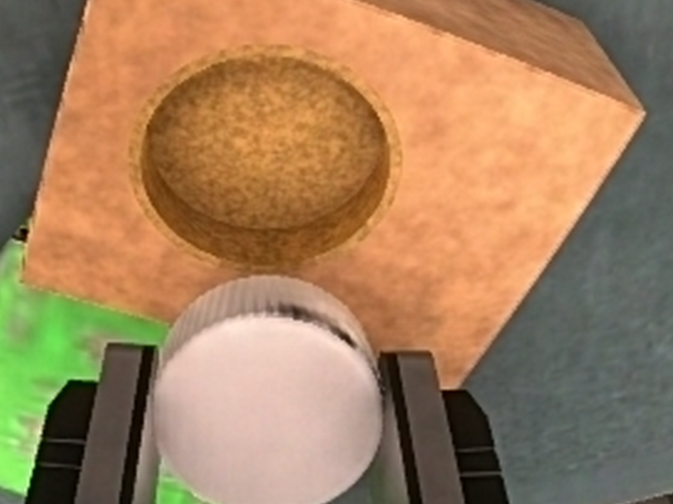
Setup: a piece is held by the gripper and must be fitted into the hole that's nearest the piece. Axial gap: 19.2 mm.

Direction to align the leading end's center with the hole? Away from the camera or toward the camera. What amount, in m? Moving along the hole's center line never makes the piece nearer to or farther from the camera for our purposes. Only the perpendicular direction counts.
toward, 0.0235 m
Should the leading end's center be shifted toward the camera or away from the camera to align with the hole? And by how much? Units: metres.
toward, 0.0235 m
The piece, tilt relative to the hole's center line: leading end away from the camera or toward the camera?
away
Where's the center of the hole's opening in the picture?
(265, 168)
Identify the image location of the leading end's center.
(266, 372)
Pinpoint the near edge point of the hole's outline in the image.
(265, 55)
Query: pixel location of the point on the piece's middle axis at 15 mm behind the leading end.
(268, 421)
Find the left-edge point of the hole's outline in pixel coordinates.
(140, 168)
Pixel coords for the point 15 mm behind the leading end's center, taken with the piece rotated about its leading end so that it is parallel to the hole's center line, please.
(266, 451)
